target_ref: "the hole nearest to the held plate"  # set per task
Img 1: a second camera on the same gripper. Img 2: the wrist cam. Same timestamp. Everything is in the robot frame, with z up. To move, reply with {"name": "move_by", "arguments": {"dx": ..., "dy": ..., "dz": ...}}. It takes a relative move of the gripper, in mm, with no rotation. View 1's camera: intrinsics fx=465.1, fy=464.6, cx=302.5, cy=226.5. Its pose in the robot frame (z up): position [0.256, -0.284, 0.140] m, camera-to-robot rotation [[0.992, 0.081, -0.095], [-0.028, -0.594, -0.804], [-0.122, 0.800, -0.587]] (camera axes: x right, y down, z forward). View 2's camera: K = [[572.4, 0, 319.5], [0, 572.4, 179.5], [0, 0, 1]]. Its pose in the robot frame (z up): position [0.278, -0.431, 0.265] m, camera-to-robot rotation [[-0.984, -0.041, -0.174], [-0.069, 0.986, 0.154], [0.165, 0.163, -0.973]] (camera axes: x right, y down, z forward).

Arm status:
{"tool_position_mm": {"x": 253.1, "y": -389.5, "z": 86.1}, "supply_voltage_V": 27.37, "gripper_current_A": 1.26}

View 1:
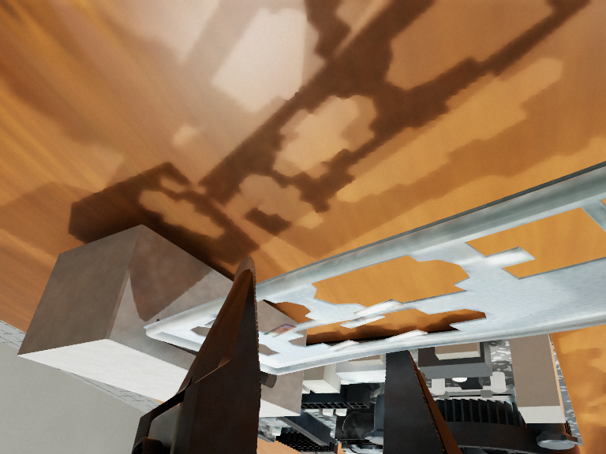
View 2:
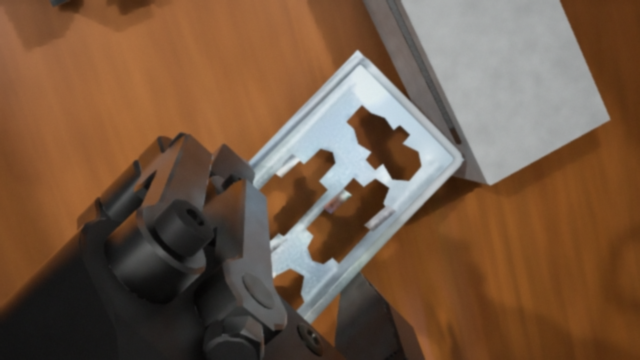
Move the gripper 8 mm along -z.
{"name": "move_by", "arguments": {"dx": 0.0, "dy": 0.0, "dz": -8.0}}
